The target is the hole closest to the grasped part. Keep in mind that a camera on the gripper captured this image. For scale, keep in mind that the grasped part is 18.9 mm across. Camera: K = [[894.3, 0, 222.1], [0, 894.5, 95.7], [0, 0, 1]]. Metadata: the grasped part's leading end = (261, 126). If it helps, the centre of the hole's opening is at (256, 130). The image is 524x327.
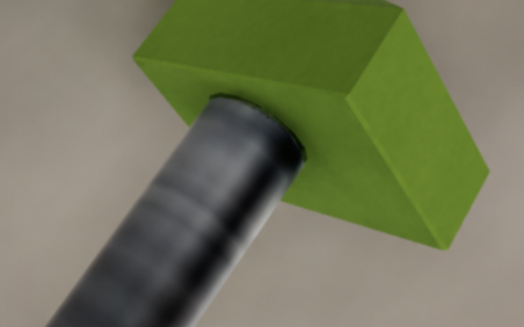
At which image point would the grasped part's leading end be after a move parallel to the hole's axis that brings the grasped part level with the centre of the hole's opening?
(261, 125)
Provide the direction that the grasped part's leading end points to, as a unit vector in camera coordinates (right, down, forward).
[0.55, -0.75, 0.36]
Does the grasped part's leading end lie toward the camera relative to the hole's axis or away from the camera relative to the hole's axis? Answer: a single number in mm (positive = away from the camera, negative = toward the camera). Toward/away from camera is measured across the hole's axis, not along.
-3
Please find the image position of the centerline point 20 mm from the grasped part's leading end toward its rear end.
(193, 223)
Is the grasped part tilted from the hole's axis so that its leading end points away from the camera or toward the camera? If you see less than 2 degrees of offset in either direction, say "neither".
neither
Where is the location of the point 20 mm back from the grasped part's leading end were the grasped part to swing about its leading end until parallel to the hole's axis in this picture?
(195, 224)
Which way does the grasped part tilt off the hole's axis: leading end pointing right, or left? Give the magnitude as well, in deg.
1.0 degrees right
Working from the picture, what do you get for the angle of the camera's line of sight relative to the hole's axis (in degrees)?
68.9
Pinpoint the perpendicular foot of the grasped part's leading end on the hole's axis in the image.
(255, 131)
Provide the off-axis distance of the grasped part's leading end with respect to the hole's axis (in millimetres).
3
